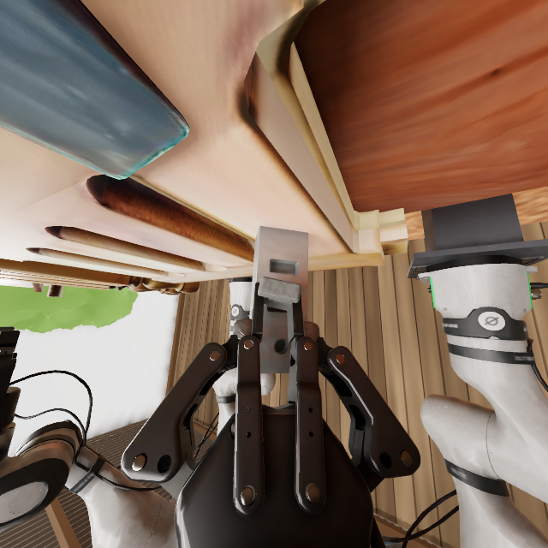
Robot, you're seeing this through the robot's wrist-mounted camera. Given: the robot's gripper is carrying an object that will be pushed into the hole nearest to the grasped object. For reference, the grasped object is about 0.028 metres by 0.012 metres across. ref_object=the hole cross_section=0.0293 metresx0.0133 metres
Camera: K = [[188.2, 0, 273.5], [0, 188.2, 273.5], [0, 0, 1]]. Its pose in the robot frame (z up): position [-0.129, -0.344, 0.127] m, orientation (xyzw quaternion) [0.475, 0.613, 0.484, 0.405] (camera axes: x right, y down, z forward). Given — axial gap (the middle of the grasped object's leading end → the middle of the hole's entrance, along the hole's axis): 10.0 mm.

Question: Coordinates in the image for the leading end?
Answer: [274, 301]

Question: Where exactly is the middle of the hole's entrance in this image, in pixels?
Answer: [283, 304]

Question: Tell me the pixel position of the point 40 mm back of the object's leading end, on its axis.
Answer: [280, 288]

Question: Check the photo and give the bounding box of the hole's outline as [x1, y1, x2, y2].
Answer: [266, 296, 298, 313]

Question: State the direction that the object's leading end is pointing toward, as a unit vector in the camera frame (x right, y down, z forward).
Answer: [-0.09, 0.34, 0.94]

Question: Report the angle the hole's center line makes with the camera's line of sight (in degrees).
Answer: 16°

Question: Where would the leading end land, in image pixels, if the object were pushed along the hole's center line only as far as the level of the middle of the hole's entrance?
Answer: [272, 301]

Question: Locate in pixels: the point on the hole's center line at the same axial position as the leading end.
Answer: [286, 304]

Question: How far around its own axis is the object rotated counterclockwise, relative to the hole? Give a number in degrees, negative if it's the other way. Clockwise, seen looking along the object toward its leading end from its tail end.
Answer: -10

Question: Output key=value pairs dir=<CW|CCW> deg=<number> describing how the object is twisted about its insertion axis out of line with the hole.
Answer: dir=CW deg=10

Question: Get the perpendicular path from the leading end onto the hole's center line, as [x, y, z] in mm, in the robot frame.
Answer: [0.0, 10.4, 2.3]

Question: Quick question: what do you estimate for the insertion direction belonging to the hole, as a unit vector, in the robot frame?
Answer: [1.00, 0.00, 0.00]

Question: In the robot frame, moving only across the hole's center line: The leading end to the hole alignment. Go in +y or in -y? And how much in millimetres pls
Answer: +y, 10 mm

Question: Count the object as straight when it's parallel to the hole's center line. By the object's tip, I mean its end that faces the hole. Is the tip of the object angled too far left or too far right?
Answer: Too far right

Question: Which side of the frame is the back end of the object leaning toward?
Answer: Left

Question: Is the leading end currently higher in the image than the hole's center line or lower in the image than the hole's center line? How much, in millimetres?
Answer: higher, 3 mm

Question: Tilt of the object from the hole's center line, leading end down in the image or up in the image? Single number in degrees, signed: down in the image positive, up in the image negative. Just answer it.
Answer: 8

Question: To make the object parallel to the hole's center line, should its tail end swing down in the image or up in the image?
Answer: down

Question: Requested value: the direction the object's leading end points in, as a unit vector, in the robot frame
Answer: [0.98, 0.13, 0.14]
